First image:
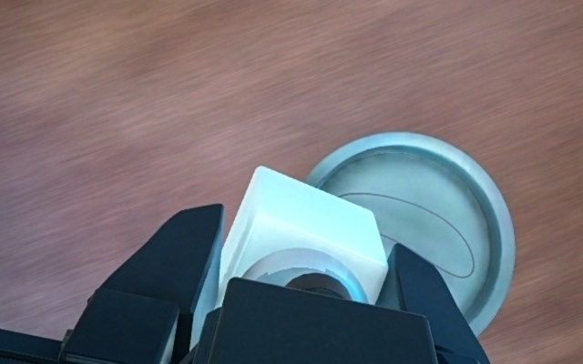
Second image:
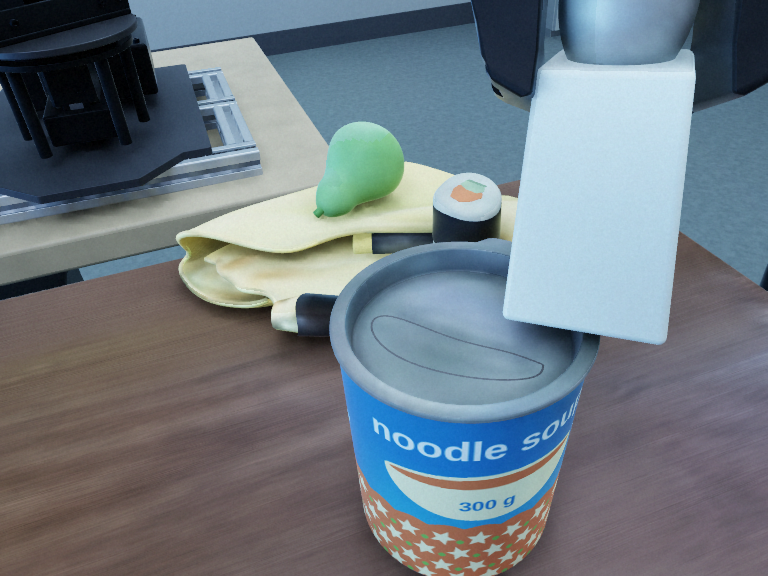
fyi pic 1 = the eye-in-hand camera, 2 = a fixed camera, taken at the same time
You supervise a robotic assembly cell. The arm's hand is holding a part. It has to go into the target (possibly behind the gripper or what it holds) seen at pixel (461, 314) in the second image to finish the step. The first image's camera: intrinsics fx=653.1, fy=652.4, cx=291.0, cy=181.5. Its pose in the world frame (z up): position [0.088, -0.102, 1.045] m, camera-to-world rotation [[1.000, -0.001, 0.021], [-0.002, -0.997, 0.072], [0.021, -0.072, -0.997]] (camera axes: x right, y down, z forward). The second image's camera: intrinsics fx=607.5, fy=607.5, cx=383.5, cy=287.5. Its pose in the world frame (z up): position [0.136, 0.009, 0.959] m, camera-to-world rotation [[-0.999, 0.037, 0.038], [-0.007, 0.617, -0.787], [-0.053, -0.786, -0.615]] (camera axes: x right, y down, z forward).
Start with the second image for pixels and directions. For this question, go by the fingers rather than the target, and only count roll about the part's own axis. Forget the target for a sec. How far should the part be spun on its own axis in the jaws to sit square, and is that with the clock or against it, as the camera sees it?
10 degrees against the clock
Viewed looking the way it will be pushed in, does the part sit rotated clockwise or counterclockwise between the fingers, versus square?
clockwise
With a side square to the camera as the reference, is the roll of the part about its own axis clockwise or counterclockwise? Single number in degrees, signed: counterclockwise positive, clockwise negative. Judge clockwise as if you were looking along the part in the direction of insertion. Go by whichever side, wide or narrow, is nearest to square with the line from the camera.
-4
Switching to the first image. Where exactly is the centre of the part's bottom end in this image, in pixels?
(291, 248)
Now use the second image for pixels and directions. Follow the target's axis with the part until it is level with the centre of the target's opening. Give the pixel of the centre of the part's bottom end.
(586, 309)
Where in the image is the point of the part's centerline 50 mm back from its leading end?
(616, 83)
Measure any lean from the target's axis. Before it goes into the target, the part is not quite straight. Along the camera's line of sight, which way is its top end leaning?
Away from the camera
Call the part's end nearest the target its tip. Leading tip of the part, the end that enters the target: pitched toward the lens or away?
Toward the lens
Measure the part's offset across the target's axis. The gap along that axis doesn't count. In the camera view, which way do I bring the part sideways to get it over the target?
To the left
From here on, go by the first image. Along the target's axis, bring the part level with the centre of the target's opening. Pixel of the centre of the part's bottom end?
(290, 248)
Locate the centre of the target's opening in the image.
(399, 247)
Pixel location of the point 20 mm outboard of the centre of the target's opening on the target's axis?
(414, 249)
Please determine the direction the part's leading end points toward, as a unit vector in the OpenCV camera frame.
[-0.02, -0.10, 0.99]
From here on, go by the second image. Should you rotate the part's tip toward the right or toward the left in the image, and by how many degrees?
Toward the left, 2°
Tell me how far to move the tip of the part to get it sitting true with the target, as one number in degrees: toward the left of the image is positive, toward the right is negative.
2°
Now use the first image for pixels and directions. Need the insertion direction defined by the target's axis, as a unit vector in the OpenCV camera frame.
[-0.02, 0.07, 1.00]
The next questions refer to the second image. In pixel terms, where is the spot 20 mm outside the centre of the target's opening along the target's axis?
(463, 248)
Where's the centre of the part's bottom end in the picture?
(589, 295)
